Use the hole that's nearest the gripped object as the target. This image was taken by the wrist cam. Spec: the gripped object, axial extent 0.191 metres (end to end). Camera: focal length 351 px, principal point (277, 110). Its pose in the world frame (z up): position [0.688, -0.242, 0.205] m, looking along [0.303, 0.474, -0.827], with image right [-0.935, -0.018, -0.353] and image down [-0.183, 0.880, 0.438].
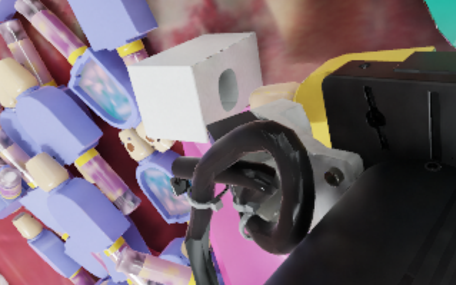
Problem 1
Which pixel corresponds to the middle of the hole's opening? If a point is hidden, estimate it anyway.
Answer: (228, 90)

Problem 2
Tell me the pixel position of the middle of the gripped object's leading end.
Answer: (256, 103)

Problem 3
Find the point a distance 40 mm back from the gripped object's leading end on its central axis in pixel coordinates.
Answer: (308, 104)

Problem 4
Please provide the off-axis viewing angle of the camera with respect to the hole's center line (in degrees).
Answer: 60 degrees

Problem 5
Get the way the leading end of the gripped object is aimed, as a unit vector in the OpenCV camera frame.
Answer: [-0.83, -0.04, 0.56]

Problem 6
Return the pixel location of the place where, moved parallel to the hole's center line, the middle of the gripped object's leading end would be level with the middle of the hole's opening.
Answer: (233, 102)

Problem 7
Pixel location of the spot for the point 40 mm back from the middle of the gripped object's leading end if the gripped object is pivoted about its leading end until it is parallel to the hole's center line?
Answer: (313, 105)

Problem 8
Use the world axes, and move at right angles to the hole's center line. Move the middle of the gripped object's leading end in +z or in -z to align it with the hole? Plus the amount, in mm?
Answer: +z, 3 mm

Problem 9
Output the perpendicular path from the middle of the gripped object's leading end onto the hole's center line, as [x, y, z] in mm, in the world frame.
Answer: [1.6, -10.2, 2.9]

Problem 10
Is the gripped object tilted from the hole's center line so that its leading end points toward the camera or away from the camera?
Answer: Away

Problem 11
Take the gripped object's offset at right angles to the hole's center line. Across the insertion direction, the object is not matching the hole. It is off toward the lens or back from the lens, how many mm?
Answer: Back from the lens, 7 mm.

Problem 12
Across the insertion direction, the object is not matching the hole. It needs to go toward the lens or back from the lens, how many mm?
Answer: Toward the lens, 7 mm.

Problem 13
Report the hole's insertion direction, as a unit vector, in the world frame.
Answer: [0.99, 0.15, 0.00]

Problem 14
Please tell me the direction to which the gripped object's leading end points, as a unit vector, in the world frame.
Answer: [0.95, 0.24, -0.19]
